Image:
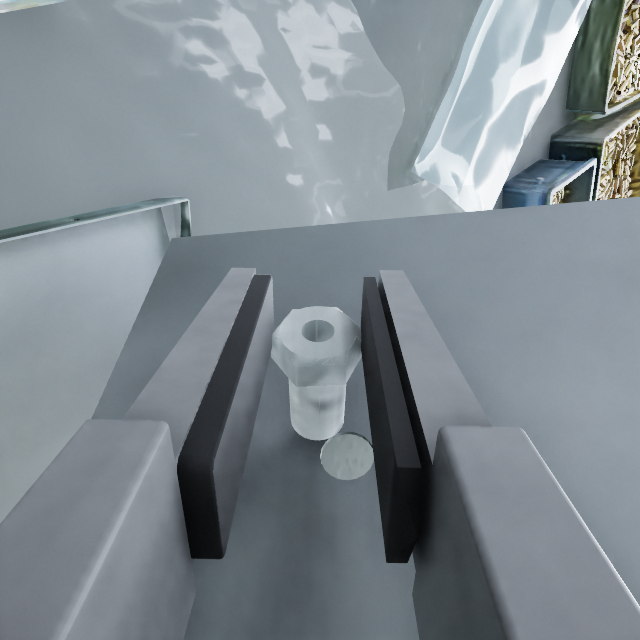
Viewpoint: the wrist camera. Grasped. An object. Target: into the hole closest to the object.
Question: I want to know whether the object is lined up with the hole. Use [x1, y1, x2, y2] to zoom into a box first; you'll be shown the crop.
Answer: [230, 330, 450, 550]
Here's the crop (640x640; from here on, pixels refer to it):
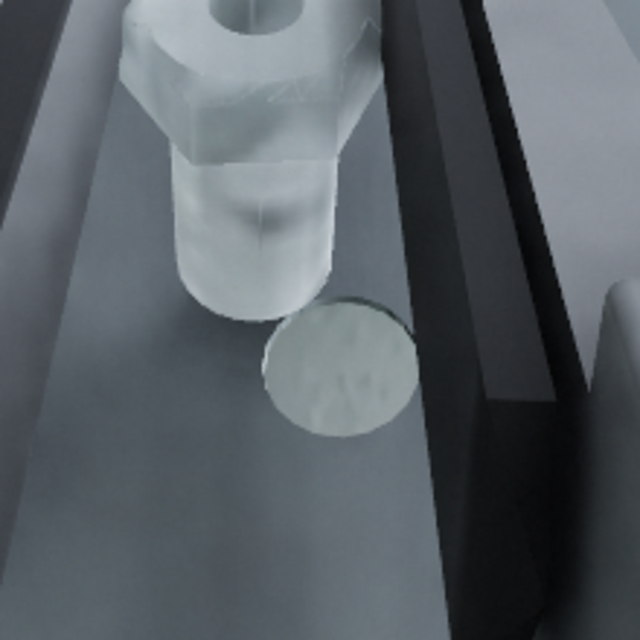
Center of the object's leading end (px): (254, 261)
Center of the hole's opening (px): (341, 363)
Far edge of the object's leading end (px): (245, 201)
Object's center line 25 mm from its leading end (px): (255, 2)
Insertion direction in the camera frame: [0.11, 0.73, 0.68]
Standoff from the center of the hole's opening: 7.0 mm
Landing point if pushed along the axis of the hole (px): (264, 315)
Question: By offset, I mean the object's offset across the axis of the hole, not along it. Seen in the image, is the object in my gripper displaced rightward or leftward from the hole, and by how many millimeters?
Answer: Leftward, 4.9 mm
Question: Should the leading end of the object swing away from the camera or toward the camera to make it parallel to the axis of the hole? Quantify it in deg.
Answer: Away, 1.3 degrees
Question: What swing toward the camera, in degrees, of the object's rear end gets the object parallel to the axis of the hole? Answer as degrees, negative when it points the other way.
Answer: 1.3
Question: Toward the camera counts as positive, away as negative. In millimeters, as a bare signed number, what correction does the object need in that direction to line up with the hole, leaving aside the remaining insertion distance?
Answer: 5.1
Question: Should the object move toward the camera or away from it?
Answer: toward
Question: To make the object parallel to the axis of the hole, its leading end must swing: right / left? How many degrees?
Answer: Right, 7.1 degrees
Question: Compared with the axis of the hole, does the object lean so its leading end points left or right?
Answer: Left
